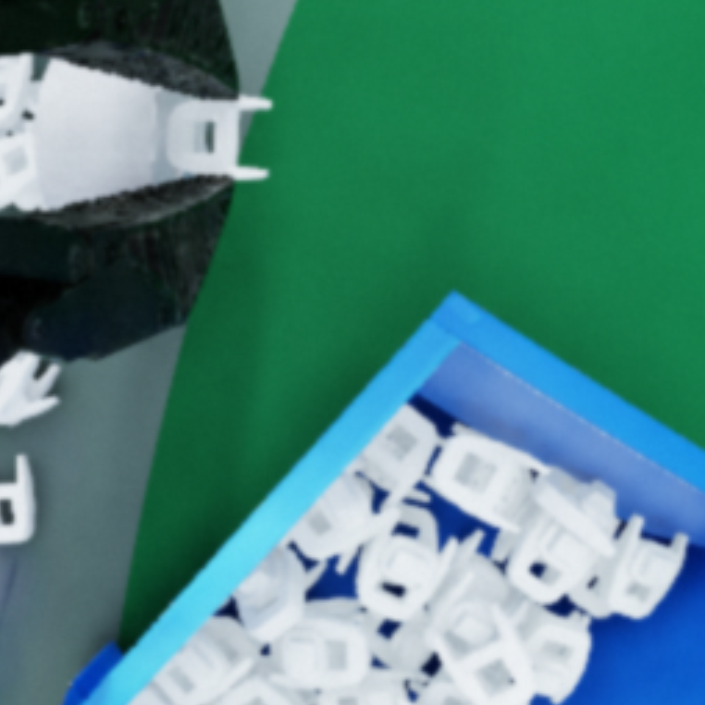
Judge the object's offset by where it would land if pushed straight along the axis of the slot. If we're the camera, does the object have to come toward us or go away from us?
away from us
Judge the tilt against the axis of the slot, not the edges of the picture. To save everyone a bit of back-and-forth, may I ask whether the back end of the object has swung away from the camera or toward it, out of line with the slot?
Toward
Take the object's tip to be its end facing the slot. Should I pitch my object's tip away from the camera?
No.
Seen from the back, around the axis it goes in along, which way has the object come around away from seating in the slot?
Counterclockwise
